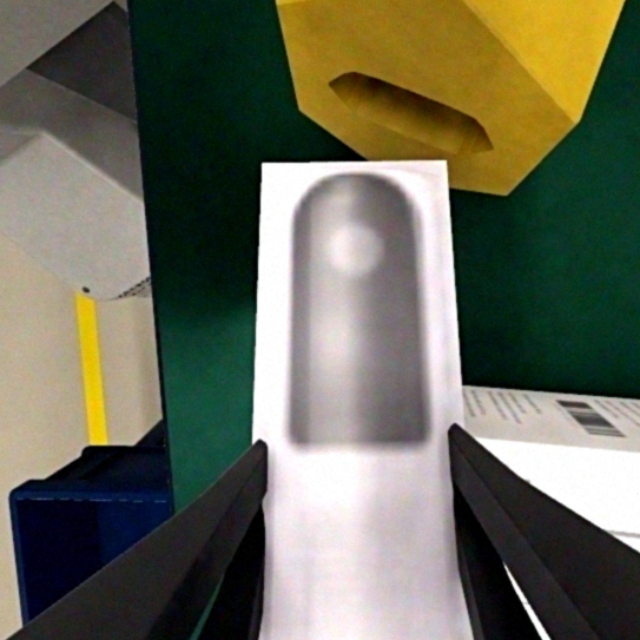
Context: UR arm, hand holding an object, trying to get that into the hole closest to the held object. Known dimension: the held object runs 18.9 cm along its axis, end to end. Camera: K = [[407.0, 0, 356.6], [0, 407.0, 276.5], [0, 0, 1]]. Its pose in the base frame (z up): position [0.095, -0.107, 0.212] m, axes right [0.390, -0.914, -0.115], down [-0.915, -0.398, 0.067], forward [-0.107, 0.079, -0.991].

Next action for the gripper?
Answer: Swing the object's rear end 24° left and 6° away from the camera, pivoting on its leading end. Move the object 9.1 mm right and 3.4 mm away from the camera. Then push it straight in.

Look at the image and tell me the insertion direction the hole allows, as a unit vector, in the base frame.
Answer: [0.96, 0.00, -0.28]

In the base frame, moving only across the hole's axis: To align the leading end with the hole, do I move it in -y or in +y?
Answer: -y

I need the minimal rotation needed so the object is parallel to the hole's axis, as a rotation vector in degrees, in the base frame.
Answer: [-7, -1, -24]

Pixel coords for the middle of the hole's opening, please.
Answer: [409, 115]

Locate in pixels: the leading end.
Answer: [354, 162]

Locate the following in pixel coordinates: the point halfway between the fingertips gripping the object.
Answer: [358, 444]

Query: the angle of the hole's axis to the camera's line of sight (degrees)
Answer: 57°

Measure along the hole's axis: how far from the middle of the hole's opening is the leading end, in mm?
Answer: 23.6 mm

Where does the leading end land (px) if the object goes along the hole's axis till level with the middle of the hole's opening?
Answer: [386, 96]

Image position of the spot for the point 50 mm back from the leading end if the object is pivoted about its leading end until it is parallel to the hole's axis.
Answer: [279, 317]

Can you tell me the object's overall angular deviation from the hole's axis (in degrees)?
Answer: 25°
